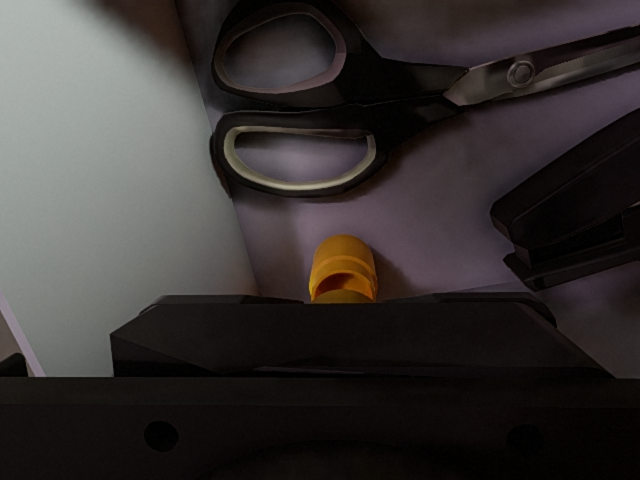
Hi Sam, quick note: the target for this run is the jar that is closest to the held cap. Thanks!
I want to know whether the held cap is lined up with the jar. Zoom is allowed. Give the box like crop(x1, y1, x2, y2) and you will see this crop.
crop(270, 260, 410, 400)
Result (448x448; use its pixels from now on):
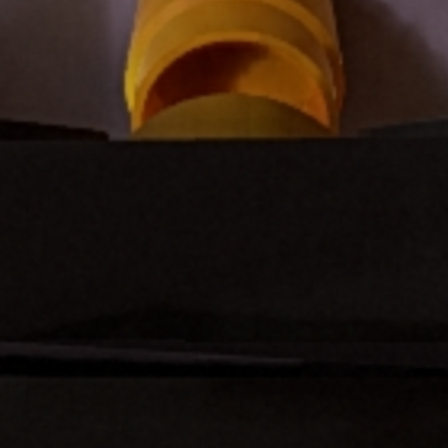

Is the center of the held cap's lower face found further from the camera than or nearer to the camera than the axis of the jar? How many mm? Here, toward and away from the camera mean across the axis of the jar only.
0 mm
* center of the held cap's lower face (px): (233, 218)
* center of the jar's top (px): (234, 125)
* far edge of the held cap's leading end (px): (233, 335)
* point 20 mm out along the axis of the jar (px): (234, 216)
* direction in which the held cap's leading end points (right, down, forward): [0.05, -0.31, 0.95]
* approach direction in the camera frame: [0.05, -0.34, 0.94]
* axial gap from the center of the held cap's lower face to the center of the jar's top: 20 mm
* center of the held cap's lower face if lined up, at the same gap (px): (234, 215)
